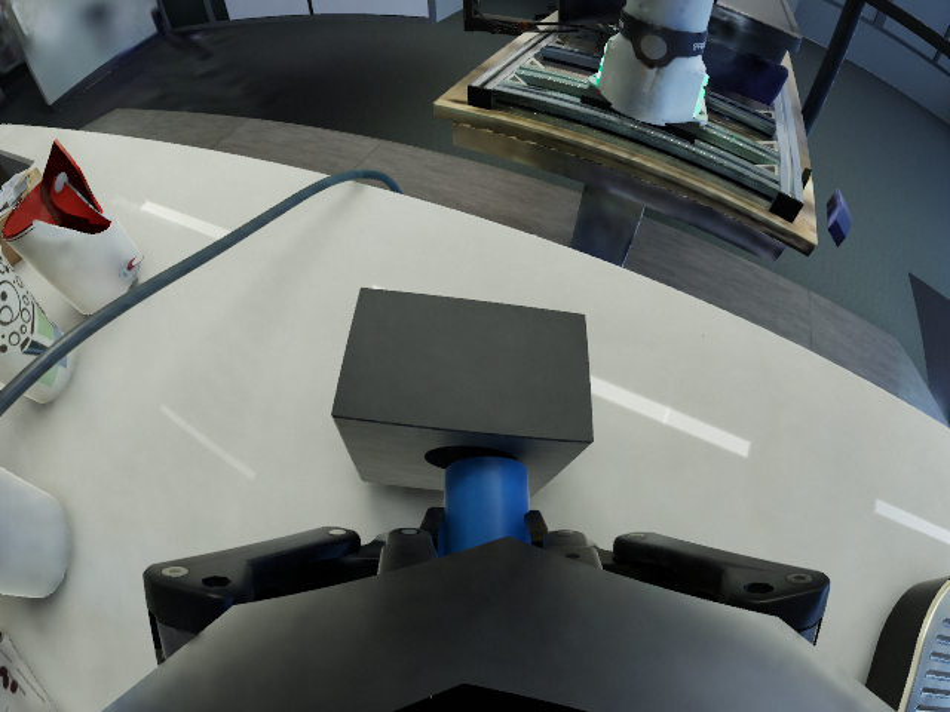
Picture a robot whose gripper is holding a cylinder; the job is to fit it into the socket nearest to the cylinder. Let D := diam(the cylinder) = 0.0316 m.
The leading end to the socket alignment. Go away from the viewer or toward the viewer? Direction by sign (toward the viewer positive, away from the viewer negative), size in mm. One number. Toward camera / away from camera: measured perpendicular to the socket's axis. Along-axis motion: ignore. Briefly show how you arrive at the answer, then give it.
Leading end at (486, 471), socket at (470, 460)
Gap along the axis ≈ 4.5 mm
Pushed straight in, it lands at (486, 460)
Its miss has a component of 1.5 px toward the viewer
Scale that way ≈ 0.75 px/mm
Offset = 1.5 / 0.75 = 2.0 mm
Answer: -2.0

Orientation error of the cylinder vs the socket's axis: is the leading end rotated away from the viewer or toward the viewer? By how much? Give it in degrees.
6° away

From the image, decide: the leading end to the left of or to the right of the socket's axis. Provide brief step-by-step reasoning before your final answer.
Leading end at (486, 471), socket at (470, 460)
Gap along the axis ≈ 4.5 mm
Pushed straight in, it lands at (486, 460)
Its miss has a component of 16.1 px to the right
Scale that way ≈ 2.61 px/mm
Offset = 16.1 / 2.61 = 6.2 mm
Answer: right

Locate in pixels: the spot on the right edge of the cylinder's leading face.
(527, 471)

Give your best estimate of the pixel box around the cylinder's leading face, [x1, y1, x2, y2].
[444, 455, 527, 485]

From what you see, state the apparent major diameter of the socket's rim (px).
93

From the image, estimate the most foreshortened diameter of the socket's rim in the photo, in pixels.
27

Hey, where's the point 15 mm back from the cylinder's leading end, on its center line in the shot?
(486, 509)

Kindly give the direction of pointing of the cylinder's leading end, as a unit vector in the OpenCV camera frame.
[0.00, -0.81, 0.59]
